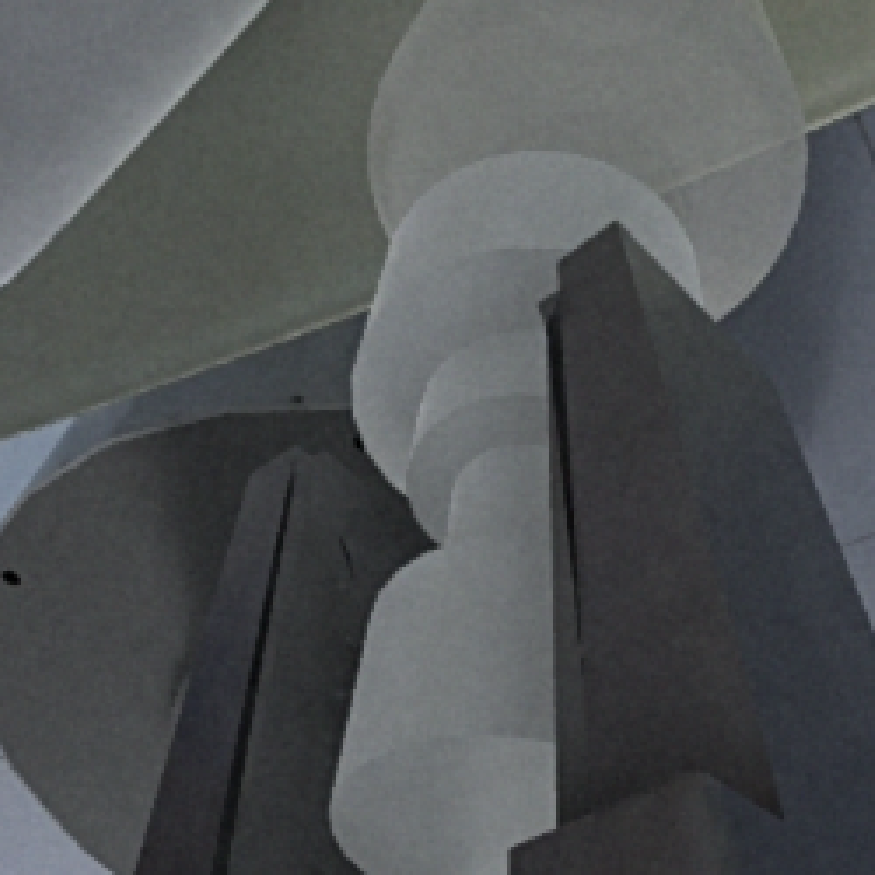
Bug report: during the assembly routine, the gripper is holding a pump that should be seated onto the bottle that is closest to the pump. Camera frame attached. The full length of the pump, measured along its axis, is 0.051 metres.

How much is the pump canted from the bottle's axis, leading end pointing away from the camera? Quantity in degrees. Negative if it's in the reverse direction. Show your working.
Leading end at (540, 291)
30 mm back along its center line: (529, 561)
If it were straight, that would be at (503, 533)
The difference has a component of 25.9 px farther from the camera
At about 12.78 px/mm, that's 25.9 / 12.78 = 2.0 mm
Its back end leans asin(2.0 / 30) = 4° that way, so its leading end points closer to the camera
Final answer: -4
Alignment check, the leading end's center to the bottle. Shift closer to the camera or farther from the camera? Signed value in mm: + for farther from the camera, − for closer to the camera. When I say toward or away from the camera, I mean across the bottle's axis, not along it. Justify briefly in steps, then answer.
Leading end at (540, 291), bottle at (581, 218)
Gap along the axis ≈ 18.4 mm
Pushed straight on, it lands at (554, 197)
Its miss has a component of 18.3 px closer to the camera
Scale that way ≈ 9.8 px/mm
Offset = 18.3 / 9.8 = 1.9 mm
Final answer: 1.9
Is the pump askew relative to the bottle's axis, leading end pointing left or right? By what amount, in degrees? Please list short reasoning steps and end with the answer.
Leading end at (540, 291)
30 mm back along its center line: (529, 561)
If it were straight, that would be at (503, 533)
The difference has a component of 29.5 px right
At about 17.22 px/mm, that's 29.5 / 17.22 = 1.7 mm
Its back end leans asin(1.7 / 30) = 3° that way, so its leading end points left
Final answer: 3 deg left
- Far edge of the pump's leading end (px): (526, 415)
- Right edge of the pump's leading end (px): (697, 303)
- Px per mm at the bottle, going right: 10.7
